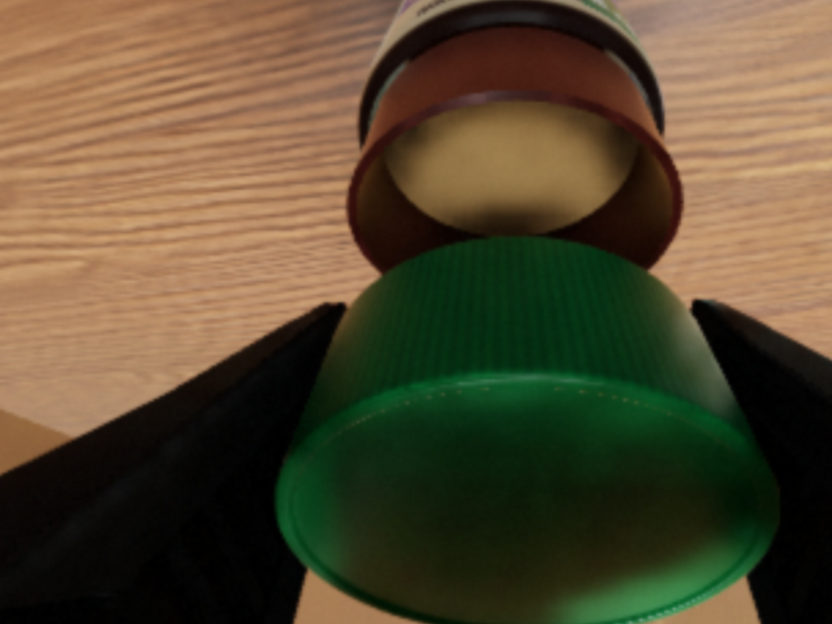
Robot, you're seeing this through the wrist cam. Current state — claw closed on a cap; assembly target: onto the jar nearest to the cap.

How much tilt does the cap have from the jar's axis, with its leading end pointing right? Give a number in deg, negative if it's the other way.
-1
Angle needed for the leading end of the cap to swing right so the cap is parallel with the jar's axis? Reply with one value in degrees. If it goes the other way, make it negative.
1
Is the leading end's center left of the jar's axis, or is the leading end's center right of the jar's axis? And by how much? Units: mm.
Left, 0.5 mm
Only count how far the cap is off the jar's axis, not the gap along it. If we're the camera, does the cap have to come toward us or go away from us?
toward us
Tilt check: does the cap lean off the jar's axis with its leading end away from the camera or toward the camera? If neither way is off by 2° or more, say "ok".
Away
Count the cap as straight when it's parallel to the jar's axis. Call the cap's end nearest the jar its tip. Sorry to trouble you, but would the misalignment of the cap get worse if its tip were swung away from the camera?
Yes
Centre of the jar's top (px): (512, 231)
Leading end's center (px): (514, 387)
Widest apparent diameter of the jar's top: 338 px
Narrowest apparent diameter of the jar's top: 223 px
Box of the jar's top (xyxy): [346, 91, 683, 315]
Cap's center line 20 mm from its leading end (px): (520, 514)
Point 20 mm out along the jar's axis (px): (515, 337)
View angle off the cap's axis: 54°
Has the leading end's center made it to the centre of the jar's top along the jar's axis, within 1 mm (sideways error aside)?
No
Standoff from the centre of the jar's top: 18.1 mm
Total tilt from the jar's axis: 15°
